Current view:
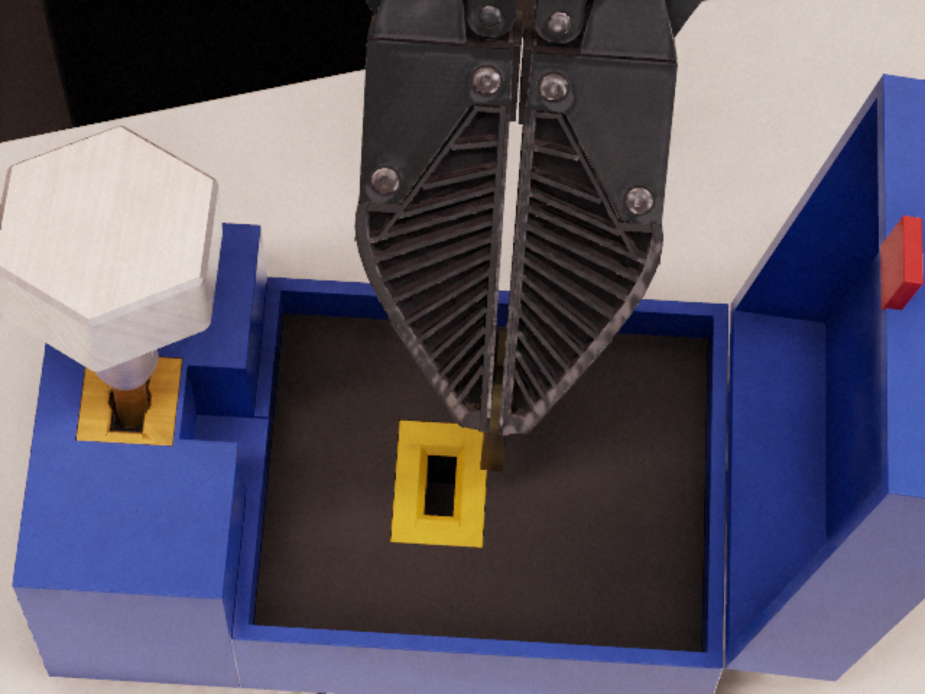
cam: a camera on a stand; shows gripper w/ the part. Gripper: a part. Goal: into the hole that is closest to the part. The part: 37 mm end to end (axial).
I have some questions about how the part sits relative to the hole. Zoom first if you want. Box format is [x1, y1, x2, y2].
[360, 330, 620, 590]
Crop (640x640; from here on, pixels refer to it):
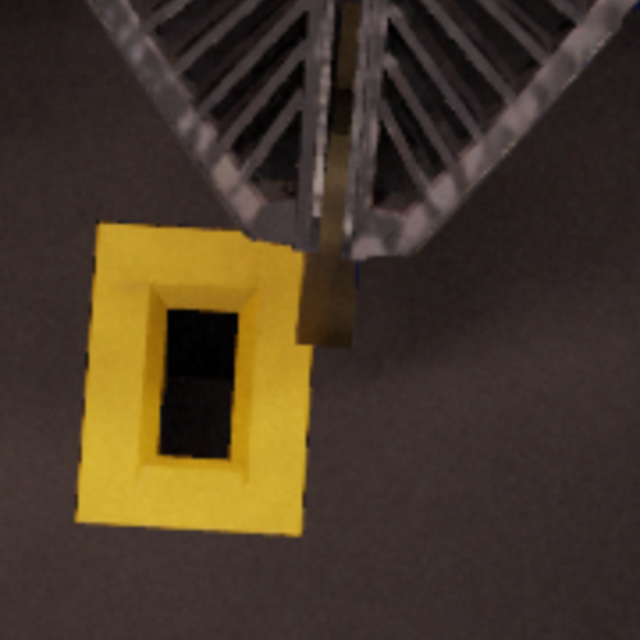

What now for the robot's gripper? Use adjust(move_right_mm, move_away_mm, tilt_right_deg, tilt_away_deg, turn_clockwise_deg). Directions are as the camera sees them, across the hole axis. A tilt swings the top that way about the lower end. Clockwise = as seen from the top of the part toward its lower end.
adjust(-9.9, -1.1, -1, -4, -1)

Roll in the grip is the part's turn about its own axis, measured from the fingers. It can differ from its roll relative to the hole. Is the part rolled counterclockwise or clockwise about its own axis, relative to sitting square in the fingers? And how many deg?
1° clockwise
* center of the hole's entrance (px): (198, 376)
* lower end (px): (329, 280)
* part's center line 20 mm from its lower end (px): (339, 158)
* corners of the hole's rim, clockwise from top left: (156, 289), (252, 295), (240, 465), (143, 459)
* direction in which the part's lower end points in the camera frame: [-0.03, 0.49, 0.87]
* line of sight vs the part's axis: 27°
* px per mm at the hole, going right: 12.5
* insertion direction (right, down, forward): [-0.02, 0.43, 0.90]
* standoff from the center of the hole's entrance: 18.2 mm
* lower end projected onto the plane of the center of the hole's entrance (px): (323, 370)
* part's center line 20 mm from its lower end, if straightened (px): (336, 175)
